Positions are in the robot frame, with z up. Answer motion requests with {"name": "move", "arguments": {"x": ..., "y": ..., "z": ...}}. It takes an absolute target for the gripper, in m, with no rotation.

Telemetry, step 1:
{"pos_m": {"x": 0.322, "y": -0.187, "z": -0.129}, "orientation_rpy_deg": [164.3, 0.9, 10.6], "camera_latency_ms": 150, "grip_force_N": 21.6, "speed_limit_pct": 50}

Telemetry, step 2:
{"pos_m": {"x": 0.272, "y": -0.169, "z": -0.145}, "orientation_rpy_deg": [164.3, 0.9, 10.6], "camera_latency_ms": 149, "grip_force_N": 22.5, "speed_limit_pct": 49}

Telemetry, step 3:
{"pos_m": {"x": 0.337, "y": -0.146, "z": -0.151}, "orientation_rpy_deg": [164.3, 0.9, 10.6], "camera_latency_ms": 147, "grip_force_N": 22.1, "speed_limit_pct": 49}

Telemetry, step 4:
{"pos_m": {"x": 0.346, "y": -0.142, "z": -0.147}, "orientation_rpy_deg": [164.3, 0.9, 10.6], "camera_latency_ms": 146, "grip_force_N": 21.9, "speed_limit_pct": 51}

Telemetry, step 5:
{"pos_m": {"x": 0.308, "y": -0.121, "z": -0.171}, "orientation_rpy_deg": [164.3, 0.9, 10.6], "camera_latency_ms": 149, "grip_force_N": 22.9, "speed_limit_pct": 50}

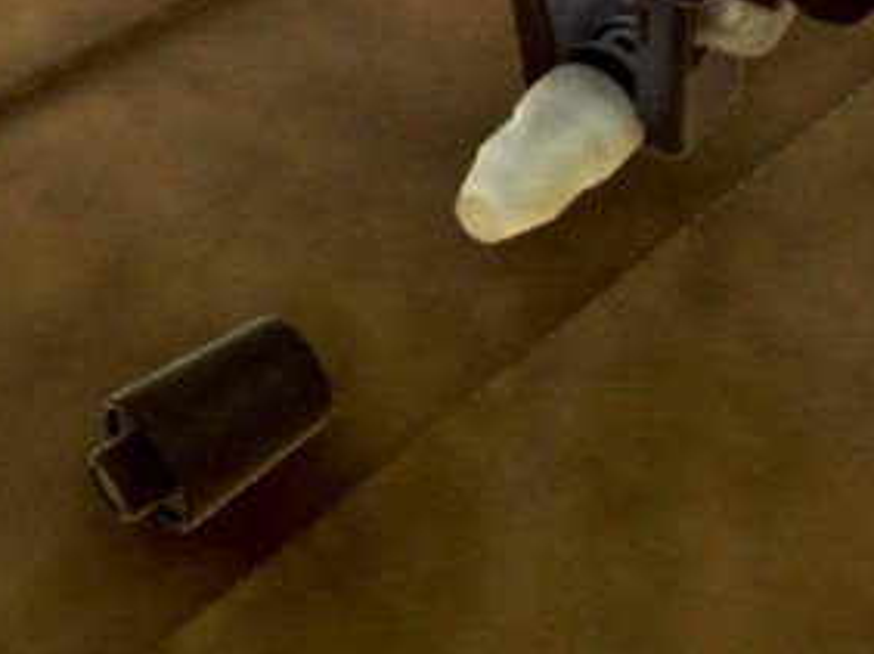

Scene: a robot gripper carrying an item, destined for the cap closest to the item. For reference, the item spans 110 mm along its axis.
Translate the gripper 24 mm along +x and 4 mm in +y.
{"name": "move", "arguments": {"x": 0.332, "y": -0.117, "z": -0.171}}
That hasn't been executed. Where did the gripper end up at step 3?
{"x": 0.337, "y": -0.146, "z": -0.151}
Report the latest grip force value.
22.9 N
